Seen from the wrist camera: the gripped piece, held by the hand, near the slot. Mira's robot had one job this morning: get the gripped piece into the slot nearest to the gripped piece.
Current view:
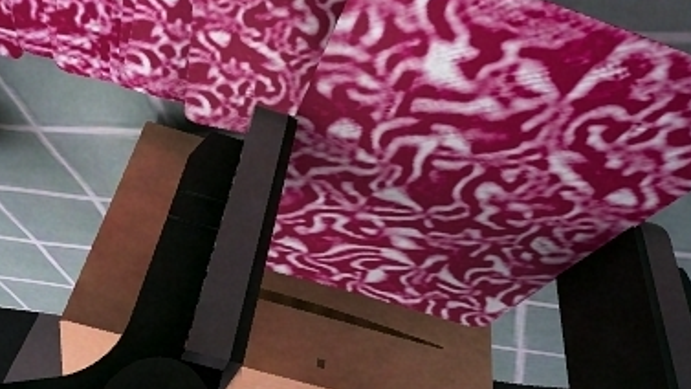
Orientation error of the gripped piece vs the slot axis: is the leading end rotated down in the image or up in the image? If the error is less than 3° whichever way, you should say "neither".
neither
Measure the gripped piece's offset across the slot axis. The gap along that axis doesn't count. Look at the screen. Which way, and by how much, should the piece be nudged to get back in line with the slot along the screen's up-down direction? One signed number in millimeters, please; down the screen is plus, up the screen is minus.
-1.6 mm
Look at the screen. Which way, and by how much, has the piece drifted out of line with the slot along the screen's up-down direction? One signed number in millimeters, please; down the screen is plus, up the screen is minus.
+1.6 mm
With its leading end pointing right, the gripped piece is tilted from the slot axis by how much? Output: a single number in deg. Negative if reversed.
0
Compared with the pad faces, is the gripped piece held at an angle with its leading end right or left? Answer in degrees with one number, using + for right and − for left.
0
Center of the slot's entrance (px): (328, 312)
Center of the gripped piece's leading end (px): (358, 294)
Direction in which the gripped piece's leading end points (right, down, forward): [-0.29, 0.62, 0.73]
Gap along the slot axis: 17.1 mm
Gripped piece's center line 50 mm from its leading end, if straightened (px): (464, 182)
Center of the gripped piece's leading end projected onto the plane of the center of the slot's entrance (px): (334, 319)
